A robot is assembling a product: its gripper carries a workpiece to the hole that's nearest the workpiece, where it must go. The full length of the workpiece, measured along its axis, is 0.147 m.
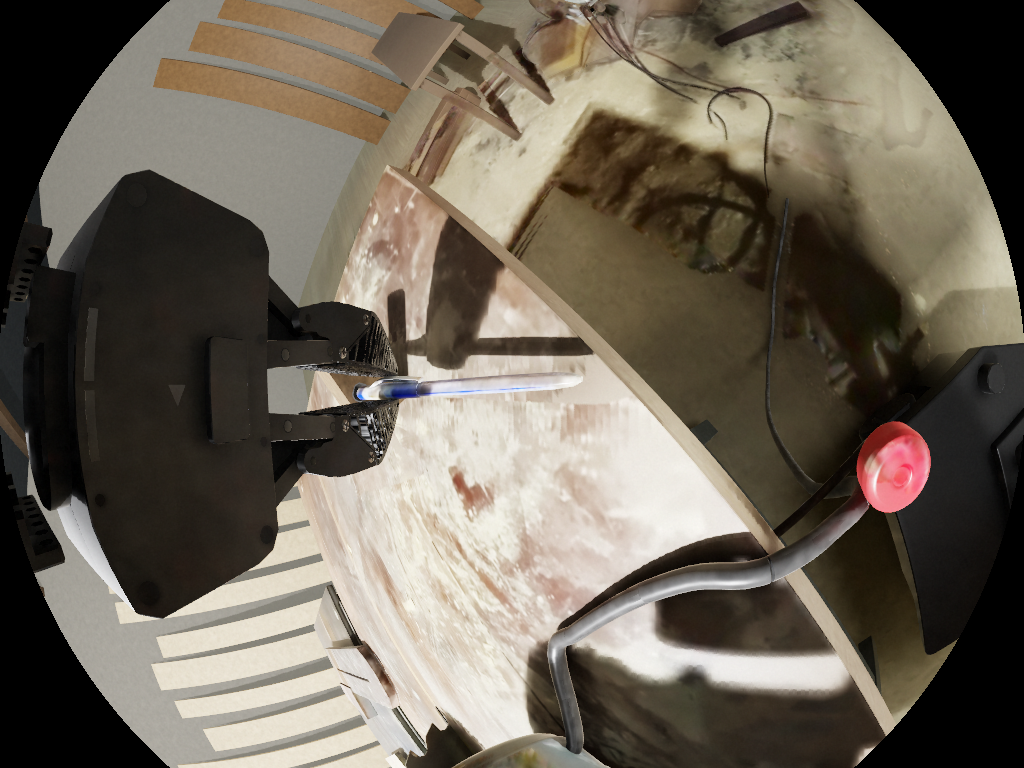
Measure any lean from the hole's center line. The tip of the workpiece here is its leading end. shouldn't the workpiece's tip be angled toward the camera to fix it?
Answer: no
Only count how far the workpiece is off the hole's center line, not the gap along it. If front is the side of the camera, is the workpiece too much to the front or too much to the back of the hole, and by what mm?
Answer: Too much to the front, 1.1 mm.
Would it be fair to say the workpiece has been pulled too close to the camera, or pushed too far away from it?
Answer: pulled
